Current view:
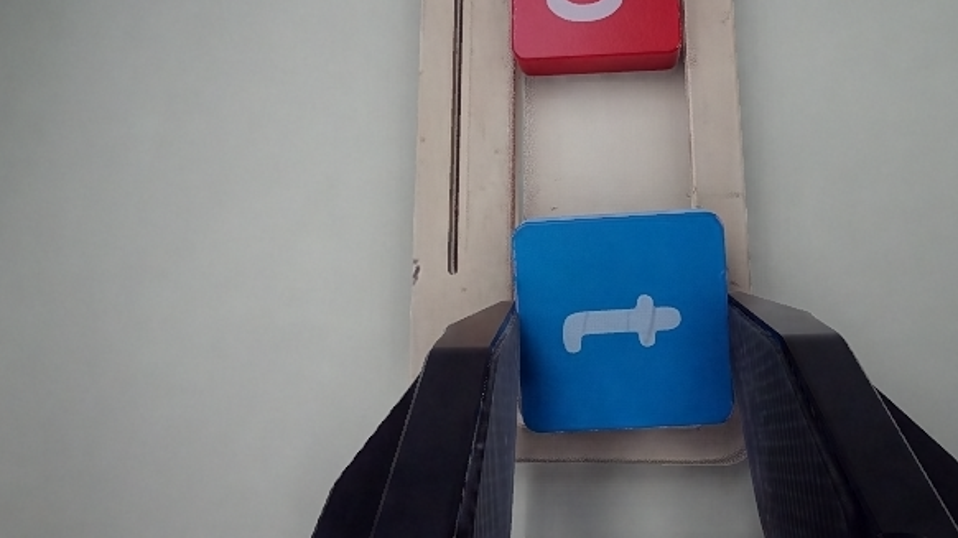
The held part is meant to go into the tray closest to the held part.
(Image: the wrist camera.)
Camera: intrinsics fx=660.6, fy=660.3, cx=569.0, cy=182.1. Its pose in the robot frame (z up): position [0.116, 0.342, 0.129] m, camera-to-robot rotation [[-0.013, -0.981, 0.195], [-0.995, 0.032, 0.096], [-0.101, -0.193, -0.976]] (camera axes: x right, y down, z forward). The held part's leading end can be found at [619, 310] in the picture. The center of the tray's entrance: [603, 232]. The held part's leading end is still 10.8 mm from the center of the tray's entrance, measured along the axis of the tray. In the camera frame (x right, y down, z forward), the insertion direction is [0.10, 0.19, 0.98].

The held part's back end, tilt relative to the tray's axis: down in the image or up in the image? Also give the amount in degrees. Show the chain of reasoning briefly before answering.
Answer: Bottom at [619, 310]
10 mm back along its center line: [622, 324]
If it were straight, that would be at [618, 310]
The difference has a component of 14.5 px down in the image
At about 6.84 px/mm, that's 14.5 / 6.84 = 2.1 mm
Its back end leans asin(2.1 / 10) = 12° that way, so its bottom points up in the image
Final answer: down, 12°
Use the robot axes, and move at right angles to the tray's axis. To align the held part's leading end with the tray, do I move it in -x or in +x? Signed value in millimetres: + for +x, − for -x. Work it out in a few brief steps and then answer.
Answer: Move right ≈ -3.1 mm, along [-0.01, -1.00, 0.00]
Move down in the image ≈ -14.2 mm, along [-1.00, 0.01, 0.00]
x: -3.1 × -0.01 + -14.2 × -1.0 = 14.2 mm
Final answer: +14.2
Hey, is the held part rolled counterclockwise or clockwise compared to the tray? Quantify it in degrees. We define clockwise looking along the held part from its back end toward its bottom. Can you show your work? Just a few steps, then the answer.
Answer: Across its bottom, its midline runs from [522, 315] to [717, 305]
Matched to the tray, that would run from [522, 312] to [718, 308]
So it's rolled about 2° counterclockwise
Final answer: counterclockwise, 2°
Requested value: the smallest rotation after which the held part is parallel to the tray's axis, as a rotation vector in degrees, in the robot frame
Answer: [-4, 12, 0]
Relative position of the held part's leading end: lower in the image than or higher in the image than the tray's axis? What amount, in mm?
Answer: lower, 14.2 mm
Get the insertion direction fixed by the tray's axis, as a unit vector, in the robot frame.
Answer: [0.00, 0.00, -1.00]
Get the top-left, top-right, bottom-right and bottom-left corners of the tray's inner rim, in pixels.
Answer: [514, 63], [687, 54], [705, 425], [512, 425]
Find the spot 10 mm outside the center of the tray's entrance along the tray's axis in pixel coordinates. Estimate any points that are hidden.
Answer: [600, 225]
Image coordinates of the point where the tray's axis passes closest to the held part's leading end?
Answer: [600, 224]
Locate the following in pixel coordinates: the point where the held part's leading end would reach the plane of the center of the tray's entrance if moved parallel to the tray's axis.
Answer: [621, 310]
